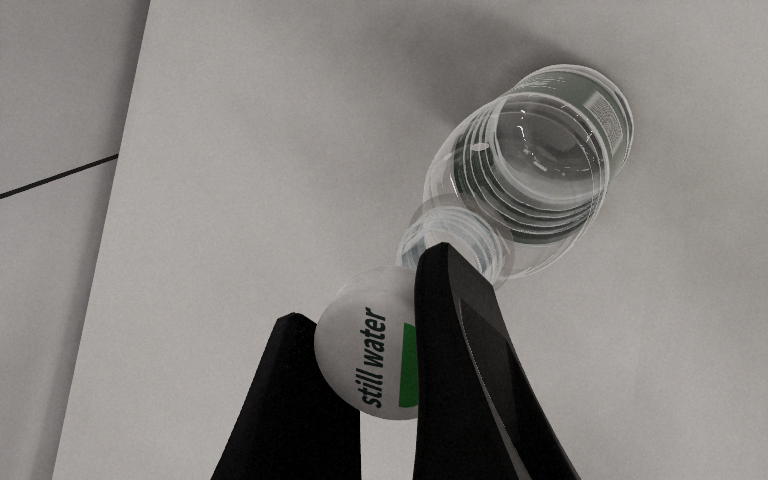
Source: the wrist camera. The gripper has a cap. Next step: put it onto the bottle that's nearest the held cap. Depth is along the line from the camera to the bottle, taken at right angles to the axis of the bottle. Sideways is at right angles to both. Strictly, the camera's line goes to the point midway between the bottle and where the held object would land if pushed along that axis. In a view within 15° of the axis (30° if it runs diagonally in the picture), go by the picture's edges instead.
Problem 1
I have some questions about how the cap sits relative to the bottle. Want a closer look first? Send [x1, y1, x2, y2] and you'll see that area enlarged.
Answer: [270, 130, 580, 440]
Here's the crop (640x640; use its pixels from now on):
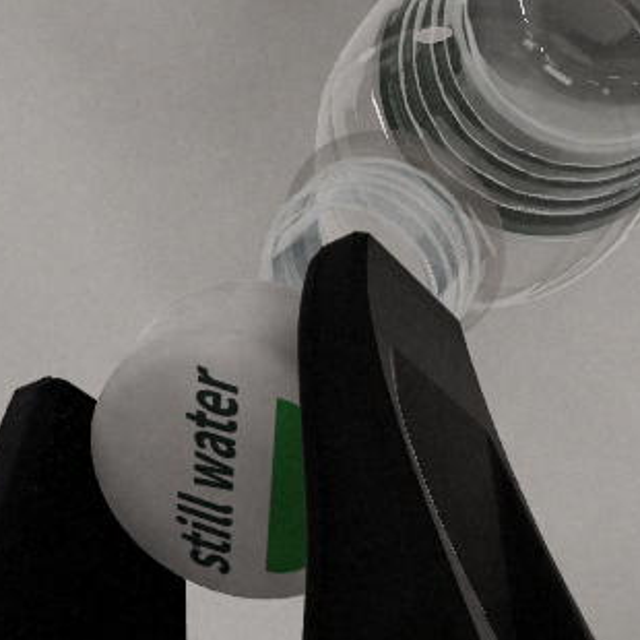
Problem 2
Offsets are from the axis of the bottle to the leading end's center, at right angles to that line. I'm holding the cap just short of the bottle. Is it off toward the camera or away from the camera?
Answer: It's off toward the camera.
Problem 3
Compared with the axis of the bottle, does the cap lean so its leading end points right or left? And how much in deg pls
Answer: left, 6°
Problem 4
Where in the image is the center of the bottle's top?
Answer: [345, 291]
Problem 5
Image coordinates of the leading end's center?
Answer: [266, 413]
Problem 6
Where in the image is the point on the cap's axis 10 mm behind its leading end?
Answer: [237, 464]
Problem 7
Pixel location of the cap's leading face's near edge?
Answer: [352, 316]
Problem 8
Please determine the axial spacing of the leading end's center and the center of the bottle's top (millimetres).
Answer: 36.4 mm
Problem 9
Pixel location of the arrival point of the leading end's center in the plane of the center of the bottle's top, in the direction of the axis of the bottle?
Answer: [381, 280]
